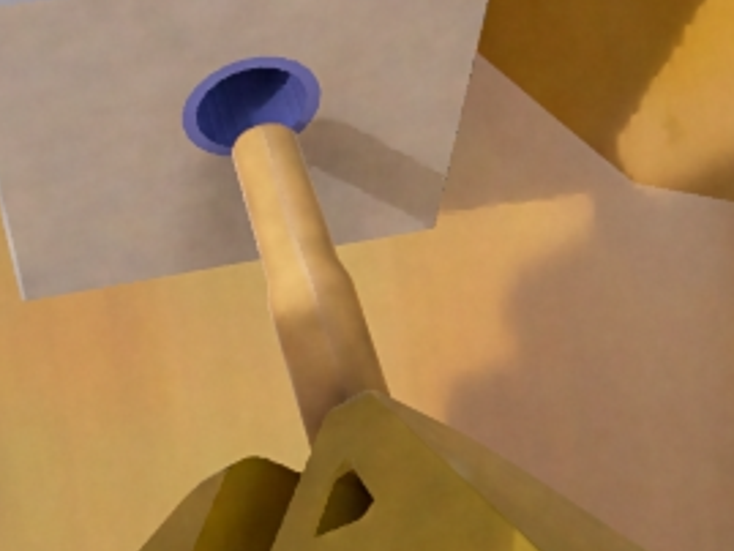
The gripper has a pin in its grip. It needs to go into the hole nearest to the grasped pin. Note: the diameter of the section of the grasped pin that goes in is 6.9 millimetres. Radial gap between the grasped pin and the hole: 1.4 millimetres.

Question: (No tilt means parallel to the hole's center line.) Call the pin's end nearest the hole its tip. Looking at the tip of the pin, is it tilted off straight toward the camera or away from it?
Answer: Toward

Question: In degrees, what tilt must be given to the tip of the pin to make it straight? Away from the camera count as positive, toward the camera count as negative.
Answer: +13°
